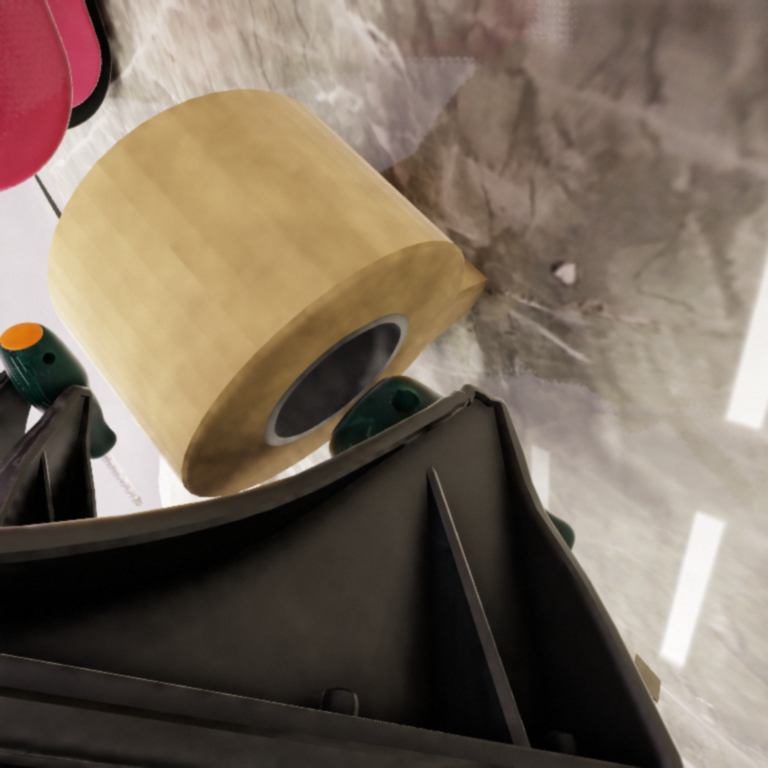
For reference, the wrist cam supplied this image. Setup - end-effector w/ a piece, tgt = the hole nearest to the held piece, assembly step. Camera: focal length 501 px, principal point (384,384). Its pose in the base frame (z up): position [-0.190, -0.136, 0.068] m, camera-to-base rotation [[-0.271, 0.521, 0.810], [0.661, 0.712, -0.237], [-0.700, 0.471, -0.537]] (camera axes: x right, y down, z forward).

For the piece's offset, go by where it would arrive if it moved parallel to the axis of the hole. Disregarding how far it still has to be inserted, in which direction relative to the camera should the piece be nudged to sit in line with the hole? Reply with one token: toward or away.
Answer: toward
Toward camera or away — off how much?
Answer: 16.0 mm away from the camera.
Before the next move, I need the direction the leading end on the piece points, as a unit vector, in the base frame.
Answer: [-0.04, -0.99, 0.11]
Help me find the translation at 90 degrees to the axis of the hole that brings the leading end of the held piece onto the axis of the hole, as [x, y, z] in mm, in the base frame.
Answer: [-14.2, 0.0, 7.4]
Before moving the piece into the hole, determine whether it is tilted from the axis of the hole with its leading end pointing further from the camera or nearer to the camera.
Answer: nearer
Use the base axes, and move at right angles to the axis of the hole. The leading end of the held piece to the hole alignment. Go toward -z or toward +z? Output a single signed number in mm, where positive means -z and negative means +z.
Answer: -7.4
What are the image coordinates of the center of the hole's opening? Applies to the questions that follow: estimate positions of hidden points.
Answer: (340,382)
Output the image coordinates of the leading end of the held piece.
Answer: (357,405)
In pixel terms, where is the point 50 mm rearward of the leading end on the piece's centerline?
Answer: (505,545)
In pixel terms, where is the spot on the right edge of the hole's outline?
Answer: (400,329)
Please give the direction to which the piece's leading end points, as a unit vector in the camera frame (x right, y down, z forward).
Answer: [-0.72, -0.68, 0.15]
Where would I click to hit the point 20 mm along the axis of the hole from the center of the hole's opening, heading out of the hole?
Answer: (399,447)
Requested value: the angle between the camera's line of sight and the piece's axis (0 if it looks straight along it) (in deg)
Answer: 81.1 degrees
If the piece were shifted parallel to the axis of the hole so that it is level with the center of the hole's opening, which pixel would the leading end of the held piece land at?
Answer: (350,397)
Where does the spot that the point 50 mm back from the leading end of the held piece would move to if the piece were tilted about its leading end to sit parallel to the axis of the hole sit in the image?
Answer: (496,559)
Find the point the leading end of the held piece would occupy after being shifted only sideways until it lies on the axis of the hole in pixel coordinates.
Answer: (348,391)
